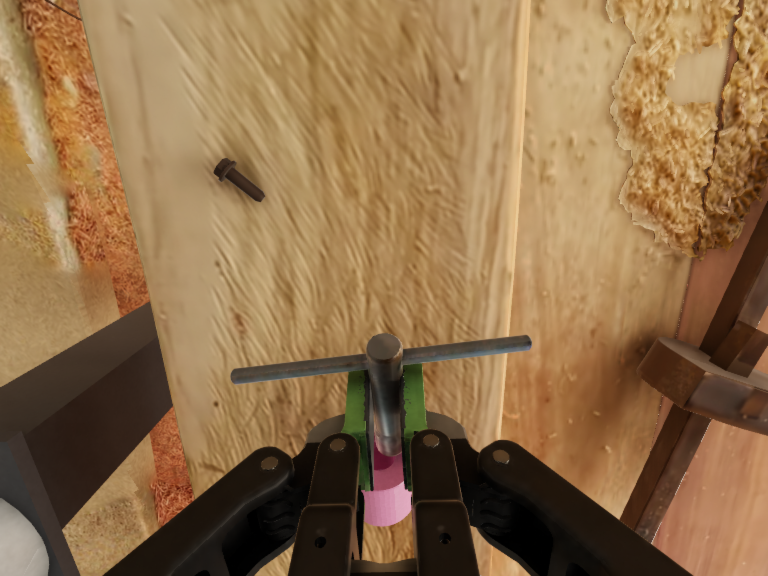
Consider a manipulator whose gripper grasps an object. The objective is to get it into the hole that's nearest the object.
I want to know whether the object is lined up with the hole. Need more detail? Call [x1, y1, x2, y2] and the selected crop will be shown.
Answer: [290, 340, 450, 500]
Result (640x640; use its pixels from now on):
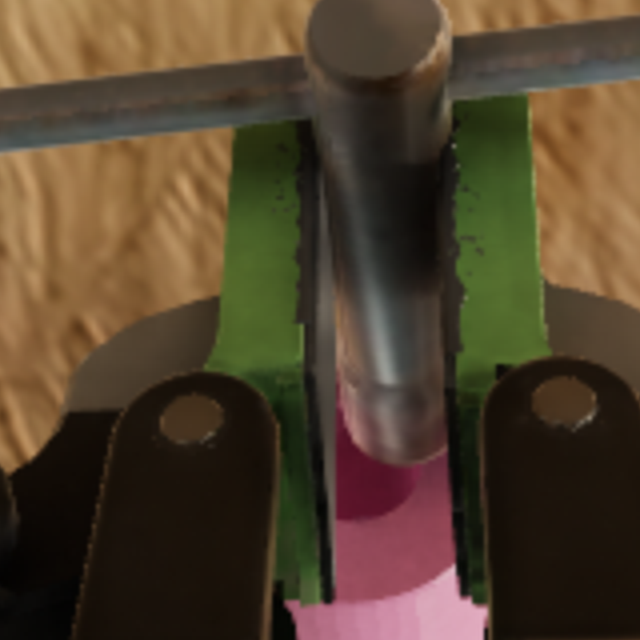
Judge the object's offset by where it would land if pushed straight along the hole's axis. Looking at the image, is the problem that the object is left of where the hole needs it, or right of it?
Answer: It's right of it.
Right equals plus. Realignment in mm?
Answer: -6.1 mm
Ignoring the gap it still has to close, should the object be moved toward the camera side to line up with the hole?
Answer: Yes
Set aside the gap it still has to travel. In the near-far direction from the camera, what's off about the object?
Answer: It's too far from the camera.
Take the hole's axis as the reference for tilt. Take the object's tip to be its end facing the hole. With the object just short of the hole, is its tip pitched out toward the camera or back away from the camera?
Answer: Back away from the camera
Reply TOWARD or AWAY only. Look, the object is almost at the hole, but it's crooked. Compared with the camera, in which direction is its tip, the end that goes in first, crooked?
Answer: AWAY
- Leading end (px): [404, 408]
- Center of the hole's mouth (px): [357, 461]
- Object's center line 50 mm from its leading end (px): [387, 189]
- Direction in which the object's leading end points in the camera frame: [0.05, 0.71, 0.71]
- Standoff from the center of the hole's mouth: 3.0 mm
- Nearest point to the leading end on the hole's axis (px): [355, 445]
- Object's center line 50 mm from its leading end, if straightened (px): [385, 107]
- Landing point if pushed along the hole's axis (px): [405, 424]
